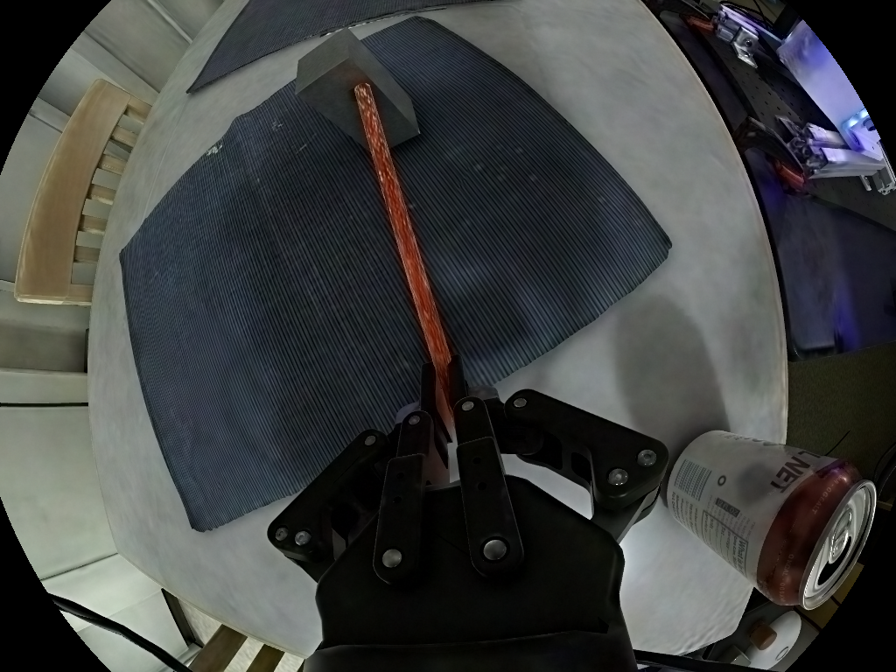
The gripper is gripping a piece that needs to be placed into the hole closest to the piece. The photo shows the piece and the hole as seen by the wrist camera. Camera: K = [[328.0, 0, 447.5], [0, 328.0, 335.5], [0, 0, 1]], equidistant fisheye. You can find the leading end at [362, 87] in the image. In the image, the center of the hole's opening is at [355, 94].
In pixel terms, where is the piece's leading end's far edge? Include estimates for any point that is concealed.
[362, 92]
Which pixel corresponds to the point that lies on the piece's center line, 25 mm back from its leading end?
[371, 121]
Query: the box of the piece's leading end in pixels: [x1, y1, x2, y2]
[354, 82, 369, 92]
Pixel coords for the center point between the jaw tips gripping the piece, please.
[448, 371]
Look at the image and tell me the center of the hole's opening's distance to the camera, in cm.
20.2 cm
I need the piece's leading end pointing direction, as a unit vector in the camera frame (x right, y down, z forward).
[-0.29, -0.95, -0.11]
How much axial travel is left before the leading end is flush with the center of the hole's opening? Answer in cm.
0.26 cm
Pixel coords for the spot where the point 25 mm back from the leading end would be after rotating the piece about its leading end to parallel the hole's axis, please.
[365, 115]
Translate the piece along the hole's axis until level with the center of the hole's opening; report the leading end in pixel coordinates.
[361, 85]
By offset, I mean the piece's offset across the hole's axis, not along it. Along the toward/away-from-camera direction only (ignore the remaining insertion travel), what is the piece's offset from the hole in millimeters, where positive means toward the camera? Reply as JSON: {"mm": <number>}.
{"mm": 6.5}
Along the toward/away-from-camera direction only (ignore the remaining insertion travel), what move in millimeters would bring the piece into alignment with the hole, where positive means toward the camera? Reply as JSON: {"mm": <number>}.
{"mm": -6.5}
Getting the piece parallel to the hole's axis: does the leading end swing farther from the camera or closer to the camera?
farther
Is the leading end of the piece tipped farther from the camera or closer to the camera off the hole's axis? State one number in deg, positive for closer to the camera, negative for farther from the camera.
13
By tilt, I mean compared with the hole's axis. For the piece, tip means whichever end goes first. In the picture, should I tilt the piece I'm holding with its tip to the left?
No
